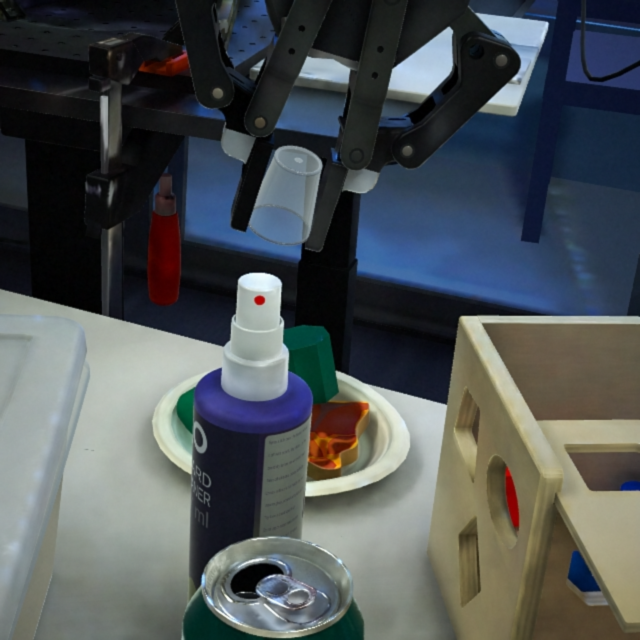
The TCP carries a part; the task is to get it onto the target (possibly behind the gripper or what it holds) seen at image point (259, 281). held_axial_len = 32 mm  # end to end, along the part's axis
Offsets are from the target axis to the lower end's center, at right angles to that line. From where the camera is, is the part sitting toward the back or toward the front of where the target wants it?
front

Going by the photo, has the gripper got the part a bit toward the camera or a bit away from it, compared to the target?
A bit toward the camera, 2.6 mm.

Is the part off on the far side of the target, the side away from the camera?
No

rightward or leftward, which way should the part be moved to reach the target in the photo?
leftward

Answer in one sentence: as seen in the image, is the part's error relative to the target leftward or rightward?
Its error is rightward.

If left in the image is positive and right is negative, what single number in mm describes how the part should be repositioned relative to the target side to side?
+5.9 mm

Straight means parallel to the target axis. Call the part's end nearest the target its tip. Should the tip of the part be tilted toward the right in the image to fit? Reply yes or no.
yes

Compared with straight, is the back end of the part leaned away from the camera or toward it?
Toward the camera

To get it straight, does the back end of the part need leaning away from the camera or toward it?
Away from the camera
